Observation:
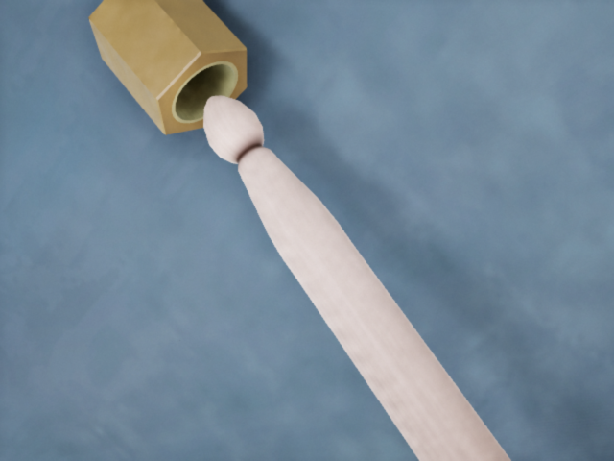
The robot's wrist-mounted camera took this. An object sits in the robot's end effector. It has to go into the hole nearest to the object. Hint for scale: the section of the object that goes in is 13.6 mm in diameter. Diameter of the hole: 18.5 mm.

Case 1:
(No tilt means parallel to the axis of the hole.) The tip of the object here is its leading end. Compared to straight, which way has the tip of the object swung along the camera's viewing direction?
Away from the camera
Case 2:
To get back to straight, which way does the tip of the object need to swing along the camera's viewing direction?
Toward the camera
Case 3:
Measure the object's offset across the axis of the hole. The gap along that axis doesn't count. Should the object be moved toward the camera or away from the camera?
away from the camera
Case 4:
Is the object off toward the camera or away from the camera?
toward the camera
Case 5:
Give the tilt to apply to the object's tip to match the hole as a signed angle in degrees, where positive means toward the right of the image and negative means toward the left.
-5°
